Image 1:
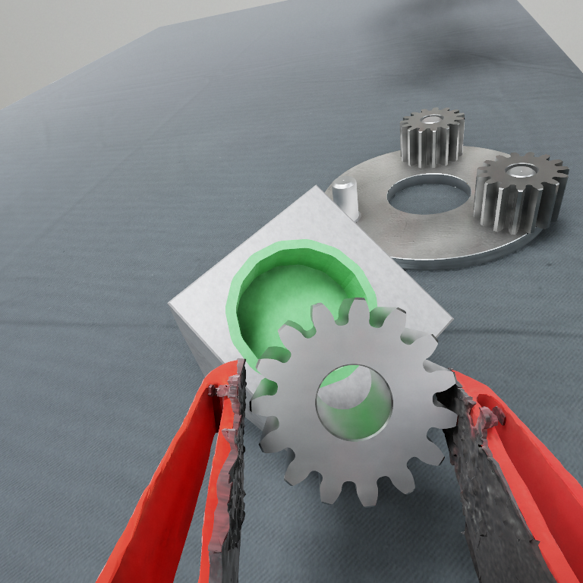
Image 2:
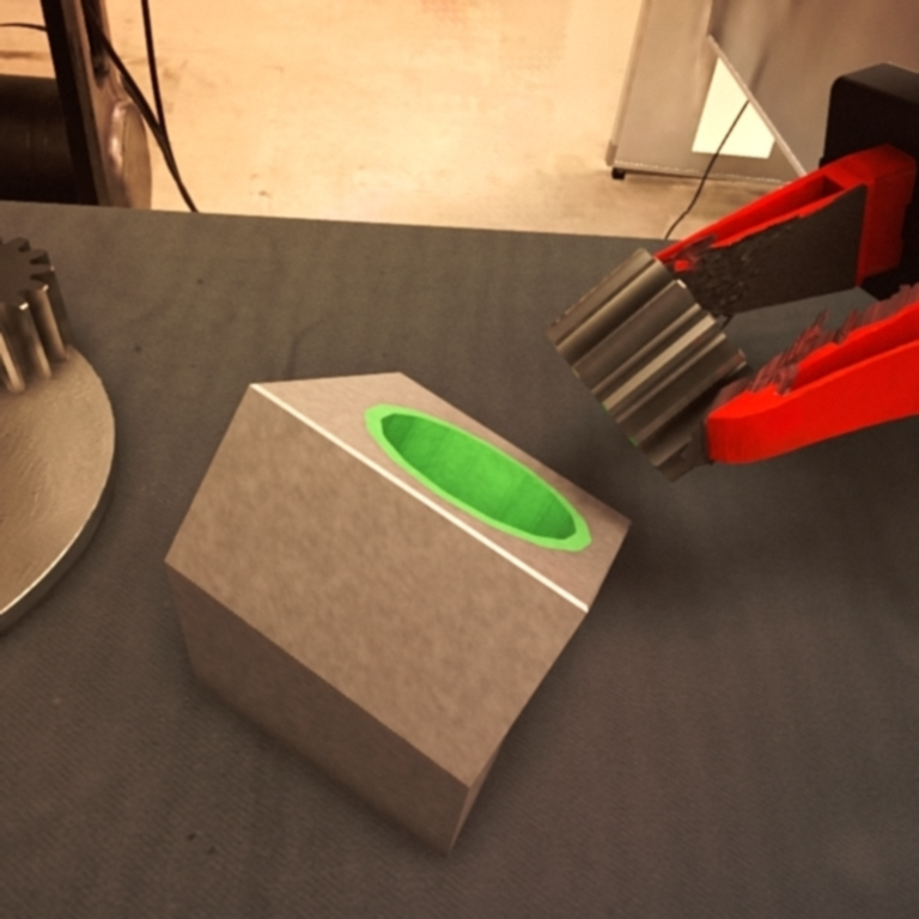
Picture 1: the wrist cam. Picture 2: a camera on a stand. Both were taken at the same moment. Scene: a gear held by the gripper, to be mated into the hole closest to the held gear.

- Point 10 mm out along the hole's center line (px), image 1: (309, 300)
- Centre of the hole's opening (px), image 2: (479, 472)
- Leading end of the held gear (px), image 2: (608, 406)
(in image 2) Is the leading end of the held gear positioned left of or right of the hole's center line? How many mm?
15.4 mm right
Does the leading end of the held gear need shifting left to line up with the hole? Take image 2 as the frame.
Yes
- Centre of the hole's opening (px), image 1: (304, 309)
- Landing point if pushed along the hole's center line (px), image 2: (556, 489)
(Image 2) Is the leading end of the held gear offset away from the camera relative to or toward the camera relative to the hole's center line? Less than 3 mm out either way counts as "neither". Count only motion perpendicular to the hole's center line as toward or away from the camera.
Away
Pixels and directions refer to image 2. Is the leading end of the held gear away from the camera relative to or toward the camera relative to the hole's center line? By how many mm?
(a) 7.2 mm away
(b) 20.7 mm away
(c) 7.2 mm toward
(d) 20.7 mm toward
b
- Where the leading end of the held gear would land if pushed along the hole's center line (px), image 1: (324, 388)
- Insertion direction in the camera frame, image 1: [-0.14, 0.31, 0.94]
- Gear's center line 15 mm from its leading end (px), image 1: (348, 391)
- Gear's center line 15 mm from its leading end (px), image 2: (665, 360)
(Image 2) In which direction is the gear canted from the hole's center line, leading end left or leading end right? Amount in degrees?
19 degrees left
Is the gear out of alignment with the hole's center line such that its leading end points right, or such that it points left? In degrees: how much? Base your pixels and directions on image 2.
19 degrees left
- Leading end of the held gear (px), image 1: (342, 380)
